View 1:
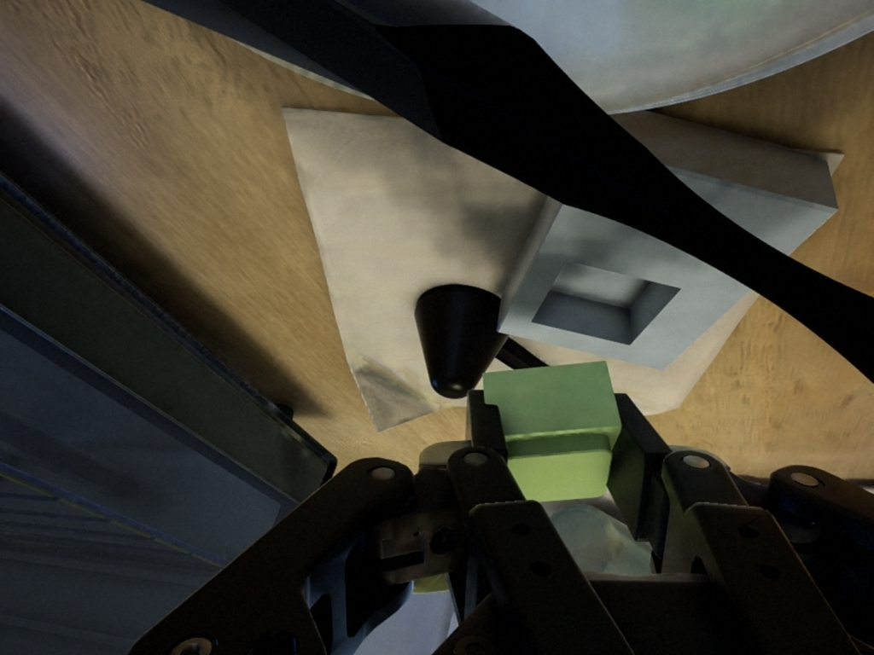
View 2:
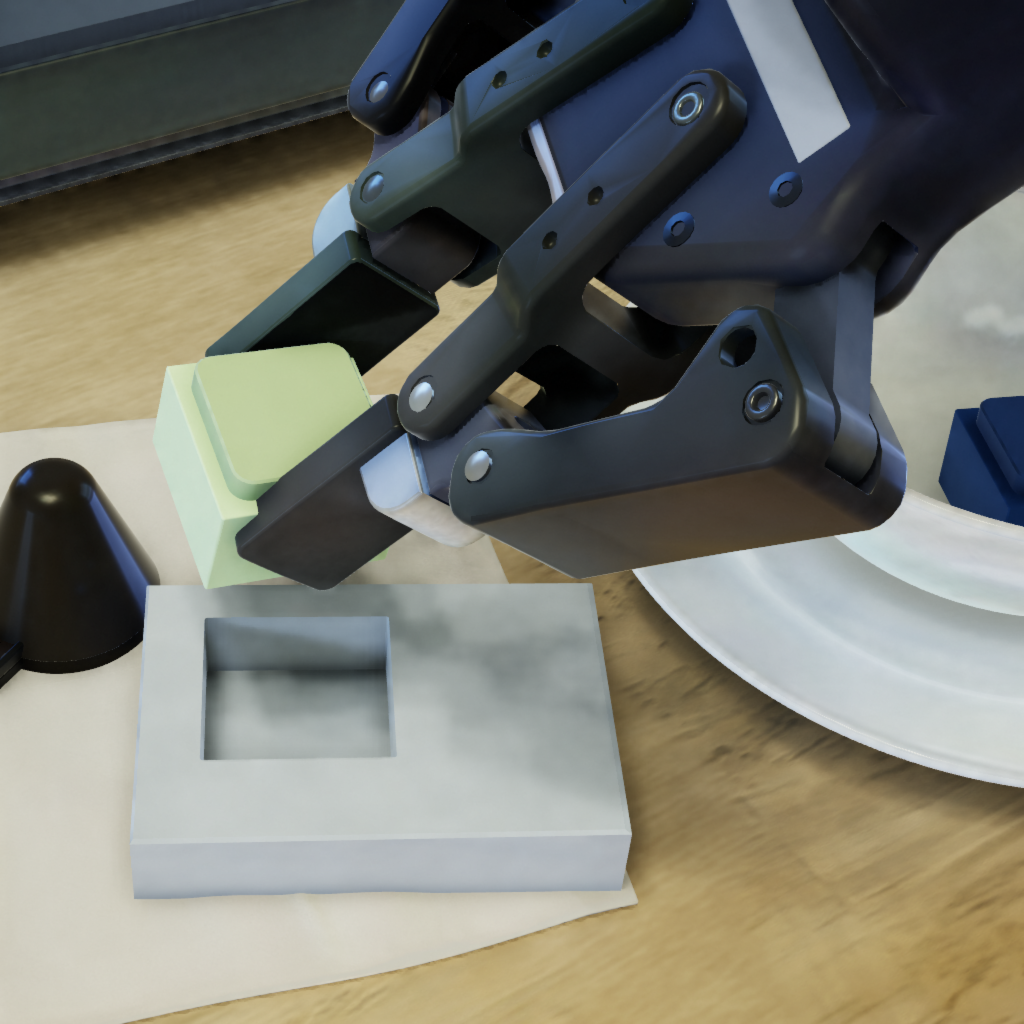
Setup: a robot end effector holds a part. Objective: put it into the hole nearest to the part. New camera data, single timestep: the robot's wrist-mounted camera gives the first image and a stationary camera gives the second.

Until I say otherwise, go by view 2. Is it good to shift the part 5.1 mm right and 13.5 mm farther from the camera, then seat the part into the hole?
No. That move goes the wrong way. Tilt the part's back end 9.5 degrees left and 9.2 degrees farther from the camera, pivoting on its leading end. Twist it 18.4 degrees clockwise, as seen from its back end. Move the part 5.1 mm right and 13.5 mm closer to the camera. Then guide it straight in.
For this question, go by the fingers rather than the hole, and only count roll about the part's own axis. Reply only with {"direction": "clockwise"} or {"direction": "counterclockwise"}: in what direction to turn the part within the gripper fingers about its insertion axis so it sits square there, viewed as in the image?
{"direction": "clockwise"}
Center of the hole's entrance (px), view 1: (600, 306)
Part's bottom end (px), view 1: (544, 399)
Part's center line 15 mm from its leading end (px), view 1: (551, 447)
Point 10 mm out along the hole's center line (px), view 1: (599, 334)
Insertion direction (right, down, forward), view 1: [0.17, -0.84, 0.52]
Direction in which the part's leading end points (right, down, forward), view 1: [-0.02, -0.77, 0.64]
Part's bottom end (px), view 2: (268, 499)
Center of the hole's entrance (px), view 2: (298, 685)
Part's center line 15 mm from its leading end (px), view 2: (283, 444)
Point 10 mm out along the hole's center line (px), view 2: (298, 646)
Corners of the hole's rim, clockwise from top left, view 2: (204, 617), (389, 616), (396, 757), (199, 760)
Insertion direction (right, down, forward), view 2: [-0.08, 0.73, 0.68]
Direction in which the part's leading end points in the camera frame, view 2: [-0.25, 0.60, 0.76]
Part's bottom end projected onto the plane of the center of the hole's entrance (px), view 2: (269, 629)
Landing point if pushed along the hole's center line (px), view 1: (552, 305)
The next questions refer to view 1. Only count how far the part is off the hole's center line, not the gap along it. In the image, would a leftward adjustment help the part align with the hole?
No
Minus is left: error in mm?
-14.4 mm
